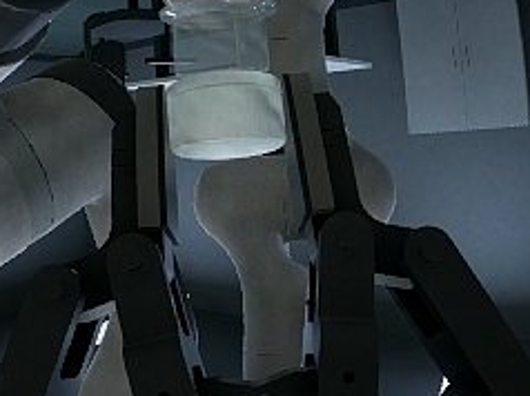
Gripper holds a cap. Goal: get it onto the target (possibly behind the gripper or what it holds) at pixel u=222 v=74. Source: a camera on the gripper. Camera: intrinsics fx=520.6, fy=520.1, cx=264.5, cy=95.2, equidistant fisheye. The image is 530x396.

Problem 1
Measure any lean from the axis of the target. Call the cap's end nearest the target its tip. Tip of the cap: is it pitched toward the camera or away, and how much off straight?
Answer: Away, 14°
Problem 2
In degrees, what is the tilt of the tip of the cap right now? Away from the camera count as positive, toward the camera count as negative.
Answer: +14°
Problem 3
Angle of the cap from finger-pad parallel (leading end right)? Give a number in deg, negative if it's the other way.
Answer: 1
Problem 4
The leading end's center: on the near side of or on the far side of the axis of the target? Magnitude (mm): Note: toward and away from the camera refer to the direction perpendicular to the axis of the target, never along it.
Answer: Hard to tell from this view: probably between 10 mm to the near side and 18 mm to the far side. A closer look or another angle would help.
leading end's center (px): (223, 89)
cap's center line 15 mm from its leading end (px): (227, 145)
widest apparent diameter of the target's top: 95 px
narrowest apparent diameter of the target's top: 8 px
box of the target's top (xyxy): [175, 68, 269, 79]
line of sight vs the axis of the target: 85°
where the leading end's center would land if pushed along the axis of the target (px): (222, 74)
